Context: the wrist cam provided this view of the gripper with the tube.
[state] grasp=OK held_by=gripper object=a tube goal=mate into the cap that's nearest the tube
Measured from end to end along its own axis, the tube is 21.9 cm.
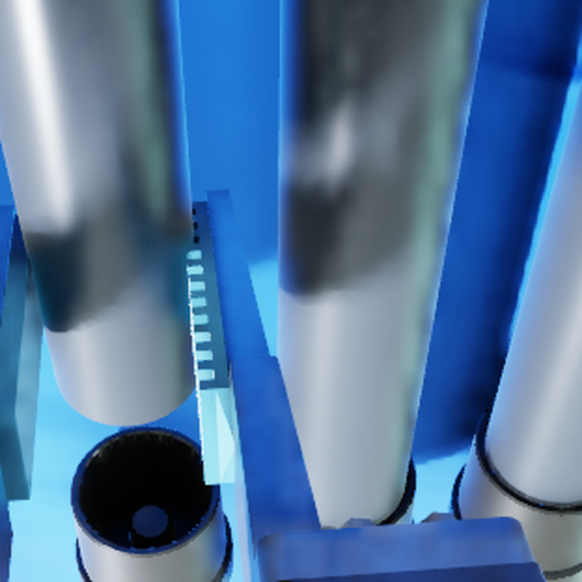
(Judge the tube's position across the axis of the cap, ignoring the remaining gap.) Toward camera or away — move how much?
1.7 mm toward the camera.
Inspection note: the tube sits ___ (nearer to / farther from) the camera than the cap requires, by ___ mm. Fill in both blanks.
Farther from, 1.7 mm
